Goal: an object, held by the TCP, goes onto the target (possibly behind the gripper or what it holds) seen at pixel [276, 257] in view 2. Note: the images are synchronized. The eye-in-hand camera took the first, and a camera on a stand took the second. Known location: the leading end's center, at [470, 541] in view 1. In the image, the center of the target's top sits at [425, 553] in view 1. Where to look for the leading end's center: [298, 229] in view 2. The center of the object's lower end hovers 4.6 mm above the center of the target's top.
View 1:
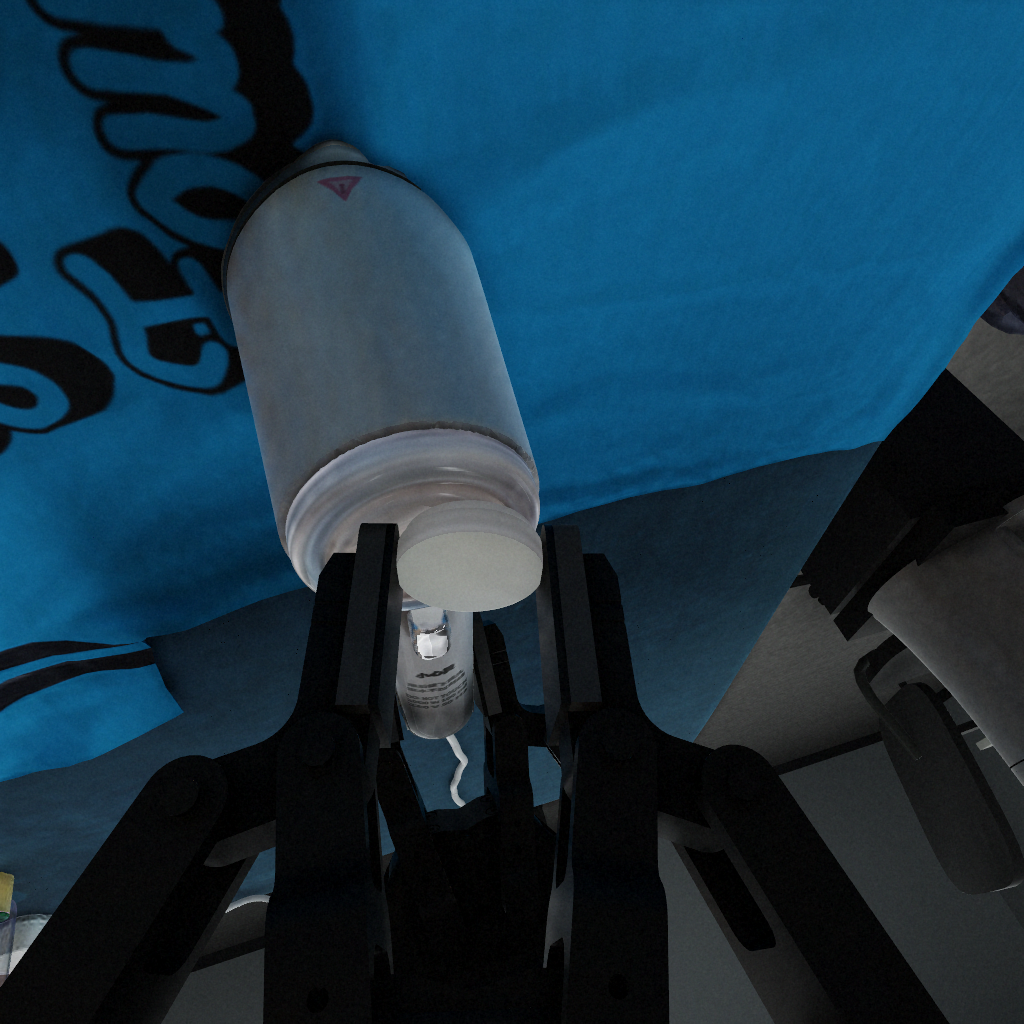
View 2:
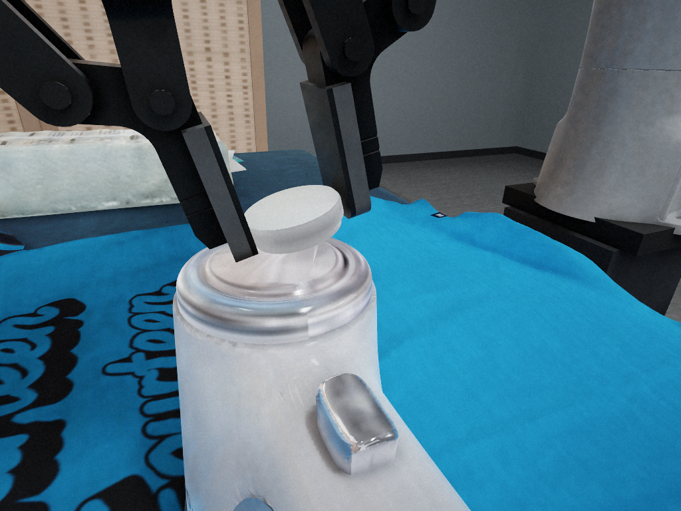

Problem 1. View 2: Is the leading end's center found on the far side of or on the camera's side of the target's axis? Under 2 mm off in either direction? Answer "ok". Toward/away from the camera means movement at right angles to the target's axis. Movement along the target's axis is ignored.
Far side
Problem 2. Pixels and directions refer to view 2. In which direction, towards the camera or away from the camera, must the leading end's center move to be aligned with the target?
Towards
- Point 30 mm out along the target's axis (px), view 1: [458, 679]
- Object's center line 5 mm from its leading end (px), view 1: [470, 561]
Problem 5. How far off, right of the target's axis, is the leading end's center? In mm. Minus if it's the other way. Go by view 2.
+6.6
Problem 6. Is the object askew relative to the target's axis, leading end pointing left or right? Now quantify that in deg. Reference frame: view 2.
Right, 14°
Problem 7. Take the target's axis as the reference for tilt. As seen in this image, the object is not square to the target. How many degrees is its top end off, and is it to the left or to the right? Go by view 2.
14 degrees, to the left
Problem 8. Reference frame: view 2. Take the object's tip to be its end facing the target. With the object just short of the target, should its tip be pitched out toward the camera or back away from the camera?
Out toward the camera
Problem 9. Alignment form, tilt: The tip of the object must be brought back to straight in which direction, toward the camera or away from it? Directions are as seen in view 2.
The tip must be brought back 4° toward the camera.
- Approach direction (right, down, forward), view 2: [-0.02, 0.90, 0.42]
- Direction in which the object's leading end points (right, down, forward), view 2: [0.21, 0.84, 0.50]
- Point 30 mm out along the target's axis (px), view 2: [271, 152]
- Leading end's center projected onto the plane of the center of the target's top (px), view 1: [464, 524]
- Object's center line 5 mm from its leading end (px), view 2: [293, 215]
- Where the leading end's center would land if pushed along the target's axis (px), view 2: [298, 243]
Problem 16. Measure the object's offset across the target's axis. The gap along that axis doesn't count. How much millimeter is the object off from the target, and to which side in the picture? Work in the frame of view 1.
9.8 mm to the right
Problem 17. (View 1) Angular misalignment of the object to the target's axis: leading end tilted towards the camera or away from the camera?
Away
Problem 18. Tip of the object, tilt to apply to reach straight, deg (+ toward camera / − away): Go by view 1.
2°
